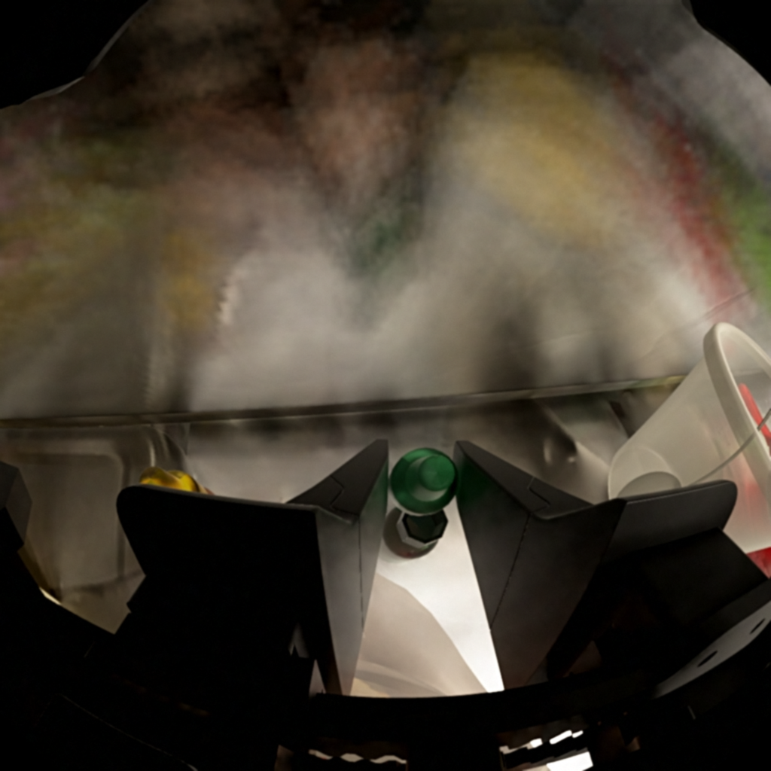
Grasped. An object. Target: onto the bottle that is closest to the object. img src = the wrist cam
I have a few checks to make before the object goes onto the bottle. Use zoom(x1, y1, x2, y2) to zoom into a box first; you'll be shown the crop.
zoom(330, 390, 510, 570)
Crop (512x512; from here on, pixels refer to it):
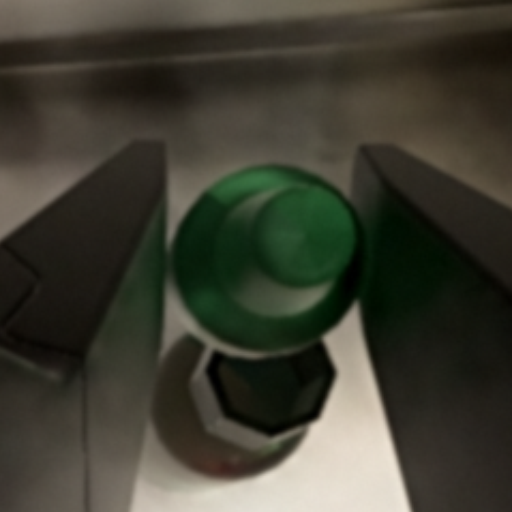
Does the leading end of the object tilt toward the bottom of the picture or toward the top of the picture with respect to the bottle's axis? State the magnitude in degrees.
up, 11°
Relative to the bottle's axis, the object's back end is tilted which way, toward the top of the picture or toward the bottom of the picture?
down
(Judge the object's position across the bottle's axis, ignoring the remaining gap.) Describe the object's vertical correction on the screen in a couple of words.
Move it down
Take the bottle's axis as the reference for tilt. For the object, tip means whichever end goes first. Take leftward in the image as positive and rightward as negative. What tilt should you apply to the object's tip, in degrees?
8°
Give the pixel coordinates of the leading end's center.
(255, 269)
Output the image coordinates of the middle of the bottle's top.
(271, 371)
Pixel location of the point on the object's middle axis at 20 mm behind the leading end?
(274, 246)
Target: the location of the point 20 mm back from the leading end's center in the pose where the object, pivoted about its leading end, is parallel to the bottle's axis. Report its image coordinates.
(301, 206)
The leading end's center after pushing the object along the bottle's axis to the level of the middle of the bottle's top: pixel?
(241, 287)
